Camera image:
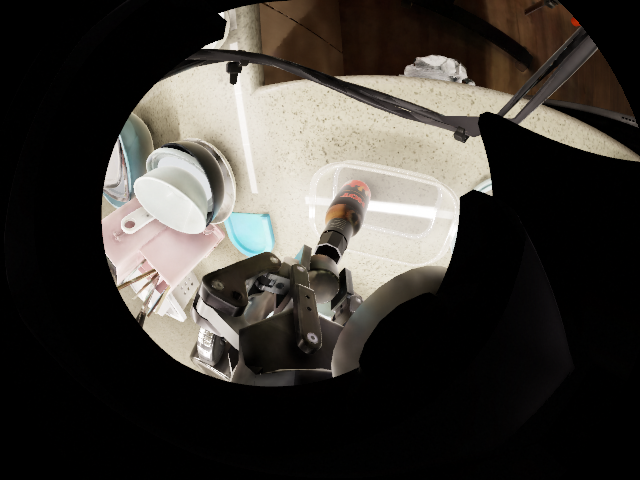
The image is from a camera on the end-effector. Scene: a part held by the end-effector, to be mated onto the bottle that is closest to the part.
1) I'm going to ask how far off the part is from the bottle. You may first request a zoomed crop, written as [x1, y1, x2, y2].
[270, 210, 370, 310]
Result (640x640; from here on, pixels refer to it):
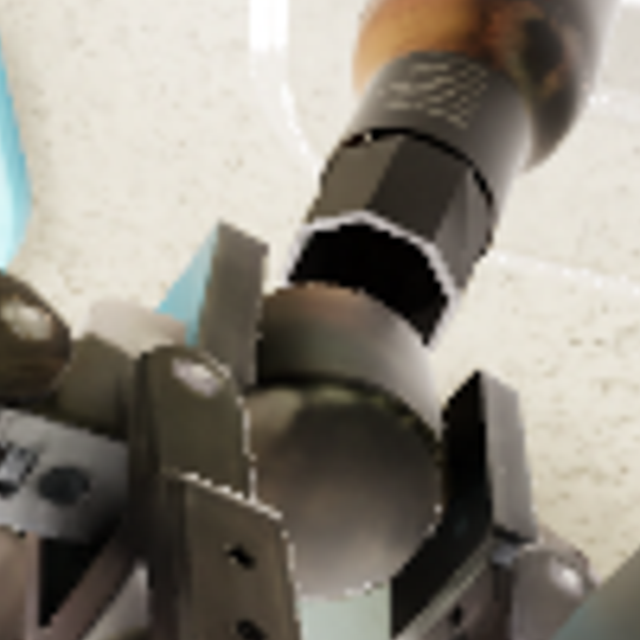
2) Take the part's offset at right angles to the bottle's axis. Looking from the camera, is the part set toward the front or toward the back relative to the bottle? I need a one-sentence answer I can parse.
It is set toward the front.
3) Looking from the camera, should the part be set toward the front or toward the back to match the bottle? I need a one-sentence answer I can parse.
It should be set toward the back.
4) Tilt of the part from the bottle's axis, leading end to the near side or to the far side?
Far side
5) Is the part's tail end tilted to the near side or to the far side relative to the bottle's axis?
Near side
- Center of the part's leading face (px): [310, 395]
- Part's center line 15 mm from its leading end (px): [310, 455]
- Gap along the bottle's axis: 27 mm
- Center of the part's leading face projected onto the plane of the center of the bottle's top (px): [368, 277]
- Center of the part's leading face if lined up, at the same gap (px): [310, 409]
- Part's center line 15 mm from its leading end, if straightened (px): [273, 471]
